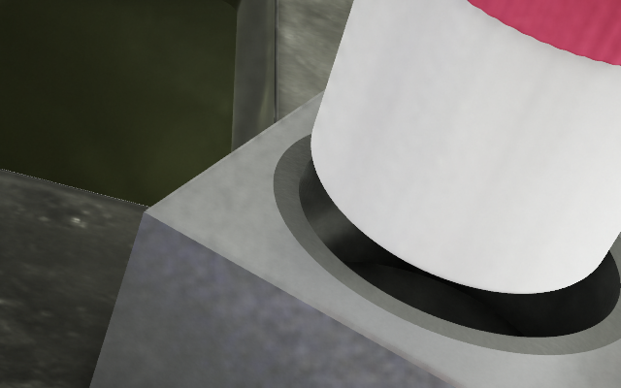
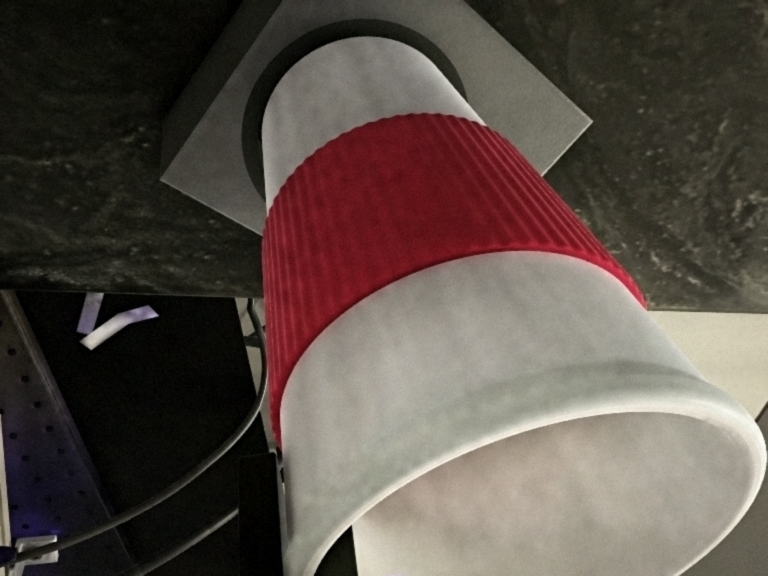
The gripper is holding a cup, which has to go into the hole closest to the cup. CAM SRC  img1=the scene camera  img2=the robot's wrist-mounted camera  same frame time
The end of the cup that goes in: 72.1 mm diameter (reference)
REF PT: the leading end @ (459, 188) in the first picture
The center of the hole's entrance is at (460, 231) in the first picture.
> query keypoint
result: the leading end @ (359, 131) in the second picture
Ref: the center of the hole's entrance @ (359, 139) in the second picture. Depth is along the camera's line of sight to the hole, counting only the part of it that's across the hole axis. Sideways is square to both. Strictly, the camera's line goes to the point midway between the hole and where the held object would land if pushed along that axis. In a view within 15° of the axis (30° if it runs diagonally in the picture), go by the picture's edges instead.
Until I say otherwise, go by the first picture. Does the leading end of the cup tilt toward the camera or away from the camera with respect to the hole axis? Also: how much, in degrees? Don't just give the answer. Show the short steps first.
If it were straight, the cup would be seen about 62° from end-on
It's seen about 57° from end-on
Its rear end leans 62 - 57 = 5° toward the camera, so its leading end points away from the camera
So: away, 5 degrees
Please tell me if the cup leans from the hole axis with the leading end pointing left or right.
left
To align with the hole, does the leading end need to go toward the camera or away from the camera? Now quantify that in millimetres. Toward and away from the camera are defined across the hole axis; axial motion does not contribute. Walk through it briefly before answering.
The first picture: leading end at (459, 188), hole at (460, 231)
The second picture: leading end at (359, 131), hole at (359, 139)
Let g be the gap along the axis, d the offset away from the first picture's camera, and s the offset to the right in the first picture
s ≈ -3.8 mm
In the first picture it looks 8.3 mm out along the axis: 0.87 g + 0.48 d = 8.3
In the second picture it looks -2.4 mm out along the axis: 0.44 g - 0.57 d + 0.7 s = -2.4
Solving: g = 6.9 mm, d = 4.8 mm
So: toward, 4.8 mm
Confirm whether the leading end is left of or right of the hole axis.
left
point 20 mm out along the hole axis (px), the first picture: (492, 154)
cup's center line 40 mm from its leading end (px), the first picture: (528, 39)
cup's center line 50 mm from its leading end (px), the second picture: (392, 213)
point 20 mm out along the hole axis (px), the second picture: (370, 162)
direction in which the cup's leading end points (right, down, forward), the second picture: [-0.22, -0.65, 0.72]
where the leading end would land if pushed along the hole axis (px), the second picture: (355, 123)
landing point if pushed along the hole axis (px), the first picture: (448, 214)
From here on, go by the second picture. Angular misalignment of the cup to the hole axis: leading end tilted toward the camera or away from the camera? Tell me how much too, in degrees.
toward, 5 degrees
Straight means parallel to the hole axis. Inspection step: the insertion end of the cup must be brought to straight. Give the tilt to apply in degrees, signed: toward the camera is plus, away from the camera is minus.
-5°
